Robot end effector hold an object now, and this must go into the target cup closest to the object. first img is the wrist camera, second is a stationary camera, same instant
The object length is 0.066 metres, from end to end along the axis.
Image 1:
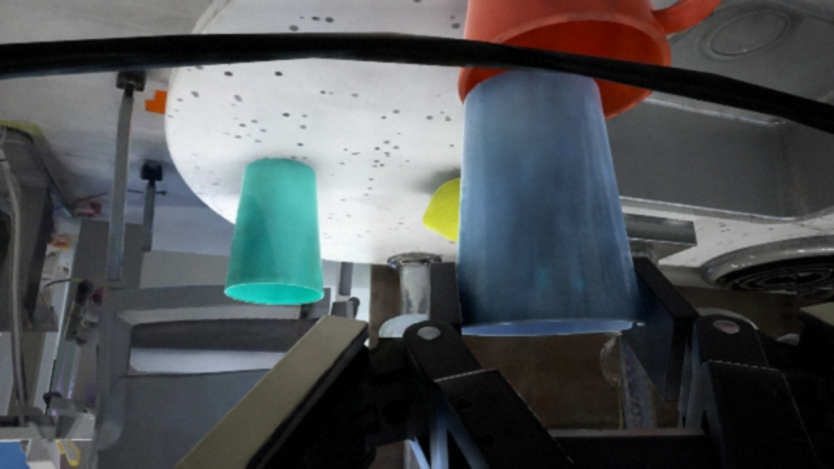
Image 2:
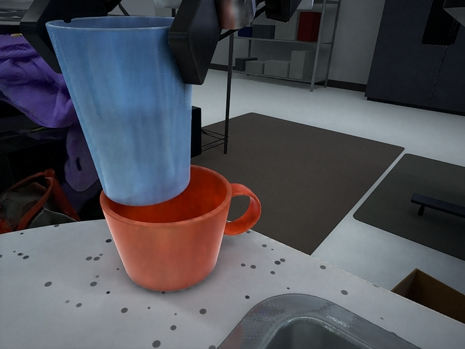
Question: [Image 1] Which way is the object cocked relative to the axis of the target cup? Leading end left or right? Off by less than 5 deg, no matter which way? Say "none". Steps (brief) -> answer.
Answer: Leading end at [530, 97]
50 mm back along its center line: [541, 269]
If it were straight, that would be at [545, 266]
The difference has a component of 4.8 px left
At about 3.87 px/mm, that's 4.8 / 3.87 = 1.2 mm
Its back end leans asin(1.2 / 50) = 1° that way, so its leading end points right
Answer: none
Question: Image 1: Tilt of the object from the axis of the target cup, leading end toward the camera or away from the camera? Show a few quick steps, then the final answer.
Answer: If it were straight, the object would be seen about 59° from end-on
It's seen about 65° from end-on
Its back end leans 65 - 59 = 6° away from the camera, so its leading end points toward the camera
Answer: toward
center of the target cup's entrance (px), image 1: [561, 83]
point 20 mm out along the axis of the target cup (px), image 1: [568, 147]
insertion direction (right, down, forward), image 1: [-0.02, -0.95, 0.32]
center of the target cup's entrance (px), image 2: [168, 188]
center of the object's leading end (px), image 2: [148, 182]
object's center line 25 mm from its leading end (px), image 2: [140, 130]
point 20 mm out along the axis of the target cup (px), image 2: [166, 147]
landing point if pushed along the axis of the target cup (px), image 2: [148, 187]
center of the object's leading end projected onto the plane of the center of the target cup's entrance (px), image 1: [529, 88]
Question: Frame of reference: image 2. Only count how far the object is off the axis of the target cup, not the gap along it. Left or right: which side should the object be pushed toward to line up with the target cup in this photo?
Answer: right
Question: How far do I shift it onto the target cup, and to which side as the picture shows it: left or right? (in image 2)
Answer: 8.7 mm to the right
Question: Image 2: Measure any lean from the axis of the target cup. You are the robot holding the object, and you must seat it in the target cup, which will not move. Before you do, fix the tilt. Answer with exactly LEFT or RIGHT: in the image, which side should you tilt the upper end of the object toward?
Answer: RIGHT
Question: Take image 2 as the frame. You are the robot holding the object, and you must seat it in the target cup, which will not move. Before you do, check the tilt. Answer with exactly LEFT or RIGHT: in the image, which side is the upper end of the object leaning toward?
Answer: LEFT
